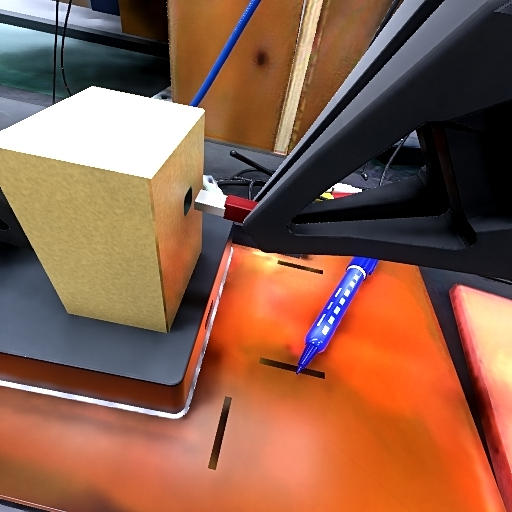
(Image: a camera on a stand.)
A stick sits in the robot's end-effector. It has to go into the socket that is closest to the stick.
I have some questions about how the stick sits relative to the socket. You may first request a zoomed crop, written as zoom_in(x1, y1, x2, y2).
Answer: zoom_in(170, 140, 290, 260)
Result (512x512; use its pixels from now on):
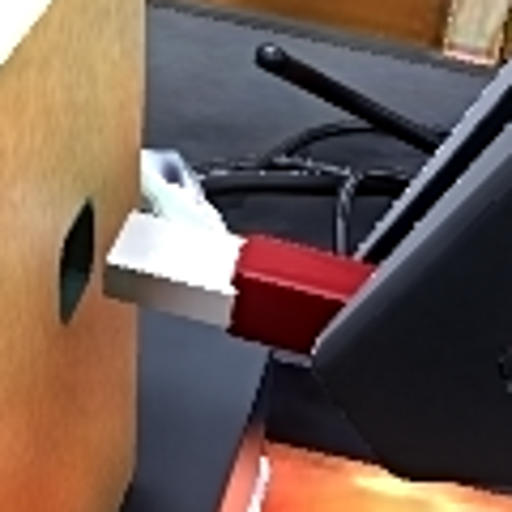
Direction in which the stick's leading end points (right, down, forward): [-0.97, -0.24, -0.05]
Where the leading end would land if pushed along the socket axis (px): [86, 246]
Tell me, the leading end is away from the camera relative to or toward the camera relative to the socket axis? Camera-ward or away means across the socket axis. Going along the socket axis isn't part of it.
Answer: Away
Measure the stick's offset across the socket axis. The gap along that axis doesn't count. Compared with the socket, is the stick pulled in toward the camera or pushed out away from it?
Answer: Pushed out
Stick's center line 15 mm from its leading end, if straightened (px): [297, 289]
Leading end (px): [116, 252]
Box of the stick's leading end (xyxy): [101, 208, 131, 297]
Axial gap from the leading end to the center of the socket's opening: 2.5 mm
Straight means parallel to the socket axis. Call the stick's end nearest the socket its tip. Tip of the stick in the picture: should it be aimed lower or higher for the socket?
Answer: lower
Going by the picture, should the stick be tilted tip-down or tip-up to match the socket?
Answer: tip-down
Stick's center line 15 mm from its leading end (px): [295, 298]
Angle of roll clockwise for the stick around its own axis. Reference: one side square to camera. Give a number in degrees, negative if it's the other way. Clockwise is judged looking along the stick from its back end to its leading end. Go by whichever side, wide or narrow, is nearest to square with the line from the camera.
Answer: -35
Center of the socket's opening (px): [77, 261]
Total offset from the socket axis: 2.4 mm
